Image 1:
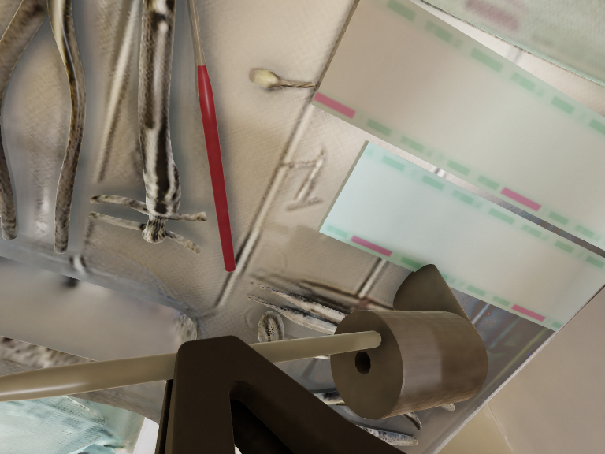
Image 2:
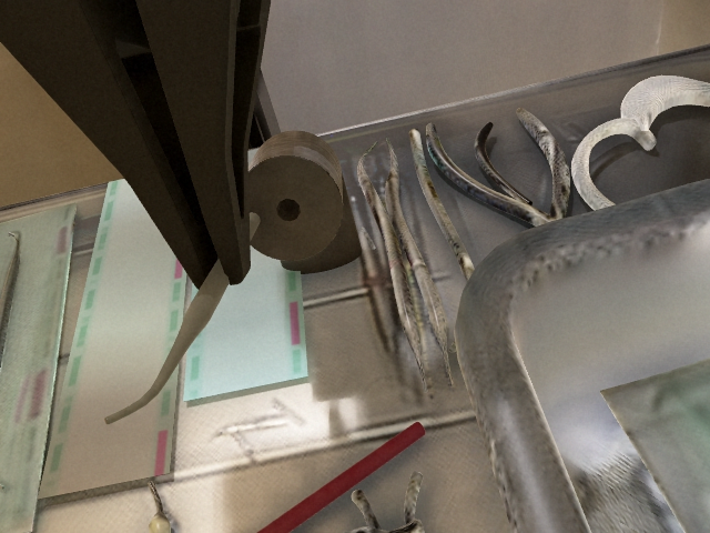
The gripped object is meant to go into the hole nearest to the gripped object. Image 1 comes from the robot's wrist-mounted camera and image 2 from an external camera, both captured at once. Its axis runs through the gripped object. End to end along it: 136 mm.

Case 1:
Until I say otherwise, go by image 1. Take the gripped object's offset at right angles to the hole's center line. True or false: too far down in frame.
False
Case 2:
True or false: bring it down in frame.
True
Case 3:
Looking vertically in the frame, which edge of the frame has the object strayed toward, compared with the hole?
The top edge
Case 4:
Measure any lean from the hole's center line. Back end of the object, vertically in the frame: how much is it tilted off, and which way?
3°, down
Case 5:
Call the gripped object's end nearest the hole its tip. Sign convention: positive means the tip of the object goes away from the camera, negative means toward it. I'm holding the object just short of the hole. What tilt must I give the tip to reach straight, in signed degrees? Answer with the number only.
-2
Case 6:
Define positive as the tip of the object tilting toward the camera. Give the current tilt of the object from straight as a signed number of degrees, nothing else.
-2
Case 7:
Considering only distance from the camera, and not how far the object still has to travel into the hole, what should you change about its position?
Move it farther from the camera
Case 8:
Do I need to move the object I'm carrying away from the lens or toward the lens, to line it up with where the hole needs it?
I need to move it away from the lens.
